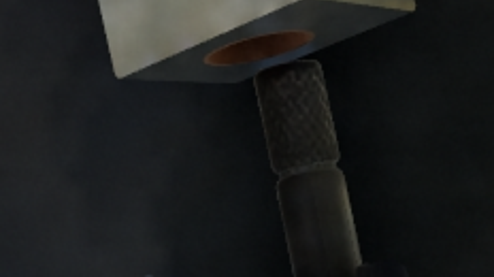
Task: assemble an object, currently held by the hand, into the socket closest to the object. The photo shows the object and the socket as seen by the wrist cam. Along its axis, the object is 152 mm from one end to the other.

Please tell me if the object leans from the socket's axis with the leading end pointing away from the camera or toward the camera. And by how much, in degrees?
3.5 degrees toward
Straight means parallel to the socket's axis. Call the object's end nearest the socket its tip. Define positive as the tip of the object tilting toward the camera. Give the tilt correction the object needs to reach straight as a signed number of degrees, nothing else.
-3.5
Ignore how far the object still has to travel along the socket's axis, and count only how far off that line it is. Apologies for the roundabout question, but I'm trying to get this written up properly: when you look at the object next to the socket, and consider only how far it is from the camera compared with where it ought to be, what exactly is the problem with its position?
It's too far from the camera
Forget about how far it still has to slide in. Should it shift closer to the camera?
Yes
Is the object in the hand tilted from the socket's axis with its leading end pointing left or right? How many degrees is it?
1.8 degrees right
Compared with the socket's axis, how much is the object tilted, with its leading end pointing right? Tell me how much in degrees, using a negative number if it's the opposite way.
1.8
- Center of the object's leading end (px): [286, 66]
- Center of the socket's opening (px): [259, 48]
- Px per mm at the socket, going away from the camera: 1.8
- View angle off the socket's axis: 76.9 degrees
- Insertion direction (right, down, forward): [-0.23, -0.97, 0.13]
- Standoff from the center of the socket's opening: 1.3 mm
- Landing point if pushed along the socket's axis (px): [283, 56]
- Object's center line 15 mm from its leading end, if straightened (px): [312, 174]
